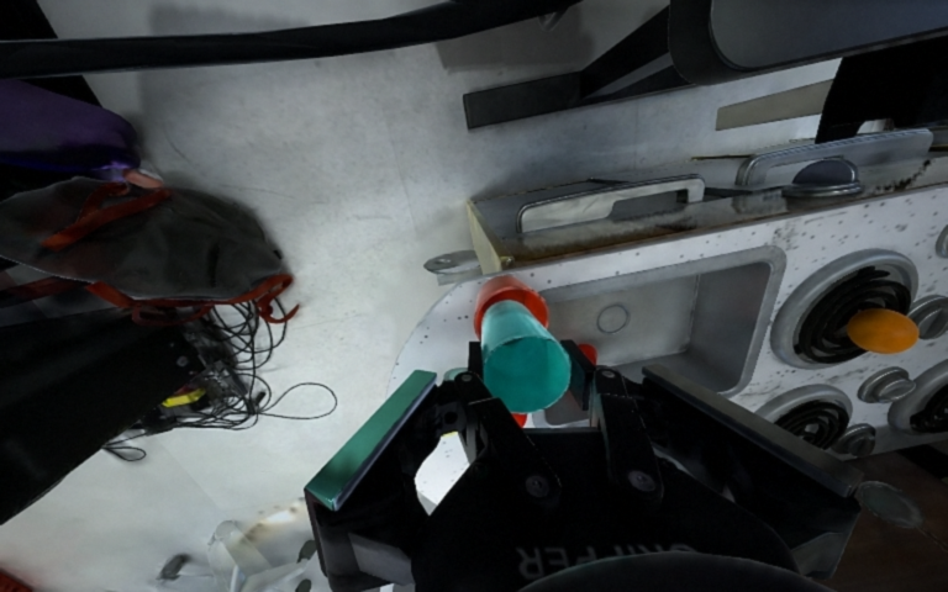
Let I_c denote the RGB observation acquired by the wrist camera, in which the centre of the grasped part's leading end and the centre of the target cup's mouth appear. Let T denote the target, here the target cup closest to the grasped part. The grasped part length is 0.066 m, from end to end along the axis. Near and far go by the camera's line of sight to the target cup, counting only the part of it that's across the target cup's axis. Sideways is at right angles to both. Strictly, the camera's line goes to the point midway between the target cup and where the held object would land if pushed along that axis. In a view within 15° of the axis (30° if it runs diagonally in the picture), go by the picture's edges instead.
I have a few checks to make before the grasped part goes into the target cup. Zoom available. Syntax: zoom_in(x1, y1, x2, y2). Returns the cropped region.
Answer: zoom_in(410, 220, 590, 400)
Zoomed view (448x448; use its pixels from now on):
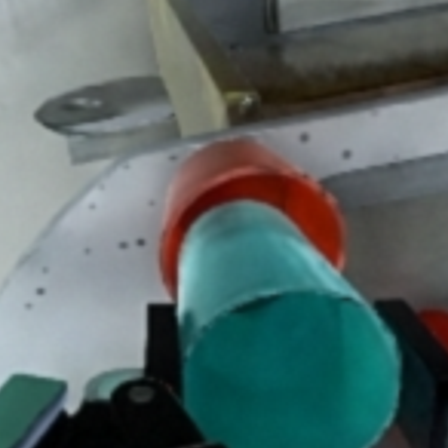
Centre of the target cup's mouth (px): (254, 255)
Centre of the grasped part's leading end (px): (240, 257)
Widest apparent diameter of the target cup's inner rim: 177 px
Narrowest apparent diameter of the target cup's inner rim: 150 px
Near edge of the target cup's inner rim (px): (225, 181)
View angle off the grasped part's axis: 27°
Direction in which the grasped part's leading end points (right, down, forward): [-0.05, -0.33, 0.94]
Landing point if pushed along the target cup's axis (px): (237, 248)
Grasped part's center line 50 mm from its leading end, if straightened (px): (281, 364)
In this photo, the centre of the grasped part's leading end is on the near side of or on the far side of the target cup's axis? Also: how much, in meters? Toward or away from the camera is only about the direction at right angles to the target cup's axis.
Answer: Near side, 0.0043 m
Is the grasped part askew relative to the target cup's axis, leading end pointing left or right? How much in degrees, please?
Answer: 0°
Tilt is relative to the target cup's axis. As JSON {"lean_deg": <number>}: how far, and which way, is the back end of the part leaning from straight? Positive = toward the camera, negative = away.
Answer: {"lean_deg": 5}
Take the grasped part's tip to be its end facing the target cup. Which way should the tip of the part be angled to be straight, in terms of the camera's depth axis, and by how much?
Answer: Toward the camera, 5°
